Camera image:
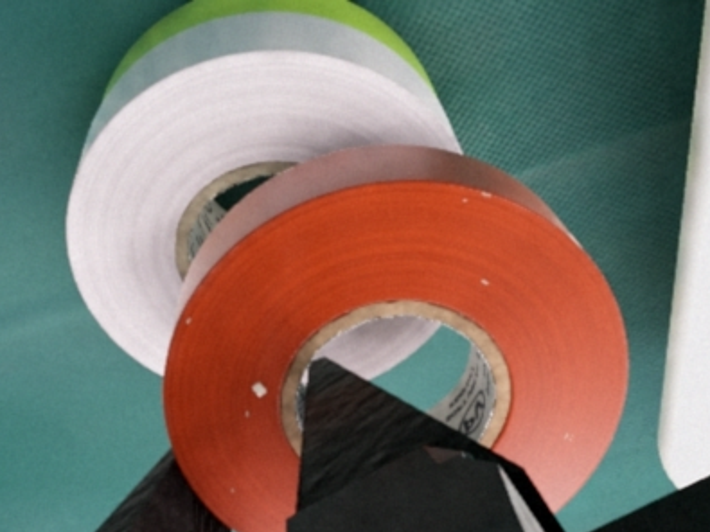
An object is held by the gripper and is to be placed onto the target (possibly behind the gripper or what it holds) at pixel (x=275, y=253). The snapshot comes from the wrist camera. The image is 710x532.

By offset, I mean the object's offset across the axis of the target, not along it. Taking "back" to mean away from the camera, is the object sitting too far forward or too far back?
too far back
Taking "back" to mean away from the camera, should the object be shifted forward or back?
forward
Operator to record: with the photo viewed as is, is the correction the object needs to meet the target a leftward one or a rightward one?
Leftward
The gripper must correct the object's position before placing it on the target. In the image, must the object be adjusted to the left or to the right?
To the left
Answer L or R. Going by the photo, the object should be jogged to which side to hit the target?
L
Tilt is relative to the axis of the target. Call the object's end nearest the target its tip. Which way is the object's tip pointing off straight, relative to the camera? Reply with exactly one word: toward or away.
away
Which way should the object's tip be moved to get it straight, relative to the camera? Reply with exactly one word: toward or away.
toward
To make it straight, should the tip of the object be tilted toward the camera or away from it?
The tip should be tilted 11° toward the camera.
